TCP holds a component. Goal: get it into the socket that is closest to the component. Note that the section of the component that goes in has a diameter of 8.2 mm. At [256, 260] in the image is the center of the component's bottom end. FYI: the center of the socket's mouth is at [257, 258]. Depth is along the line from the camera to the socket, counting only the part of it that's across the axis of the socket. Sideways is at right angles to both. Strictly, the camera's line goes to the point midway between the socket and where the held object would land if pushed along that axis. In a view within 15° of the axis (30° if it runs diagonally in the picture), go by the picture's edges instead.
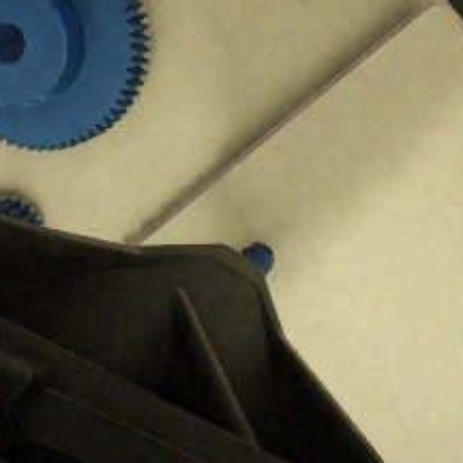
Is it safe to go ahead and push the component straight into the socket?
Not yet. Tilt the component's tail end 4° toward the viewer, pivoting on its leading end. Then guide it straight in.
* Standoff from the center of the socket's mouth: 1.7 mm
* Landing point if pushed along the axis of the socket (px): [257, 257]
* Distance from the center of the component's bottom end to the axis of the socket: 0.4 mm
